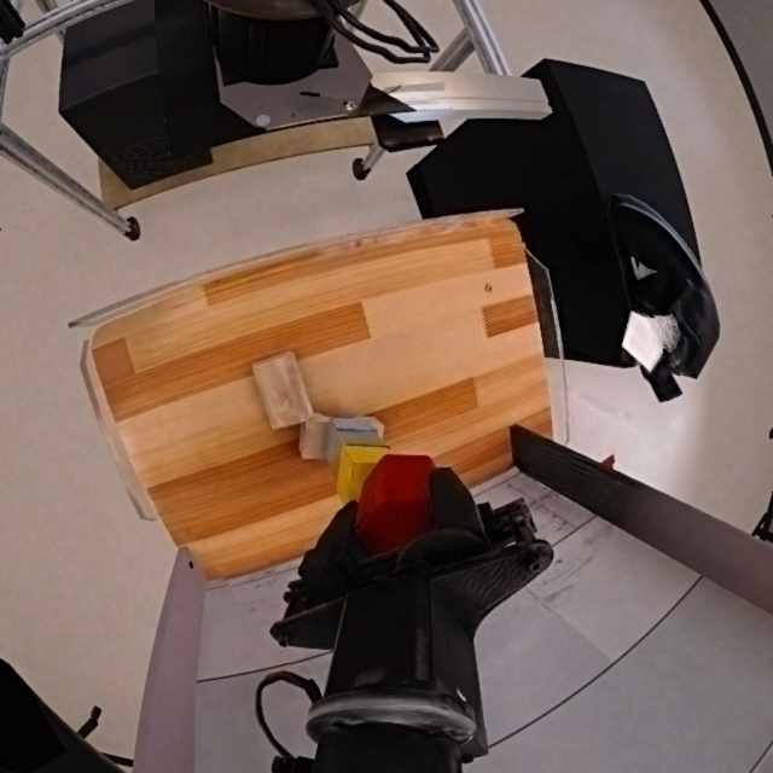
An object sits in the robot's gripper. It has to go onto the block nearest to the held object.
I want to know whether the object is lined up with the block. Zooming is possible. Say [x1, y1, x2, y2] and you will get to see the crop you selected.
[270, 400, 460, 590]
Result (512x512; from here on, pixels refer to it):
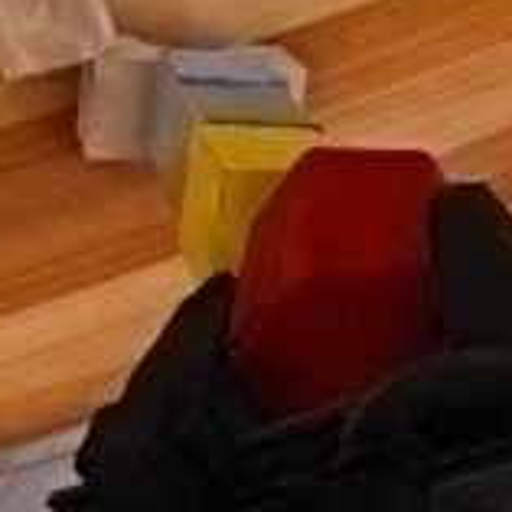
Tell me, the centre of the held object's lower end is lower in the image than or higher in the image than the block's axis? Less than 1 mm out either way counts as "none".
higher
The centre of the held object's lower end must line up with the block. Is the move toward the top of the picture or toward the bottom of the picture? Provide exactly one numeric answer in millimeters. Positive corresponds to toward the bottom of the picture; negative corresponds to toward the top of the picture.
6
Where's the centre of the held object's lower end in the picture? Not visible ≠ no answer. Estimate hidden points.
x=364, y=234
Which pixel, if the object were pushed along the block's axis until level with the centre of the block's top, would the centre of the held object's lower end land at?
x=339, y=206
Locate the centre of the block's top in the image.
x=282, y=239
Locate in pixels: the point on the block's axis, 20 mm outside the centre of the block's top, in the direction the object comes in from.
x=313, y=283
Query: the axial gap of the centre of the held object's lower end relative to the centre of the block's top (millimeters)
14
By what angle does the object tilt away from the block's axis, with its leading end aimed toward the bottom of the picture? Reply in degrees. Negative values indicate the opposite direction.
-7
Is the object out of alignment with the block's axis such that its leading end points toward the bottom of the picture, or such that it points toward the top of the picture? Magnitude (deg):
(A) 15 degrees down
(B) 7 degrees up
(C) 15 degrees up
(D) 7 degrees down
B
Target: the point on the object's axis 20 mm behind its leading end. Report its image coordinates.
x=362, y=294
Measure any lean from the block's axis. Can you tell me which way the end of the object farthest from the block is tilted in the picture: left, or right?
Left
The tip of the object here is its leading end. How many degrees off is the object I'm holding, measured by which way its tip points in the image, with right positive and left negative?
21°
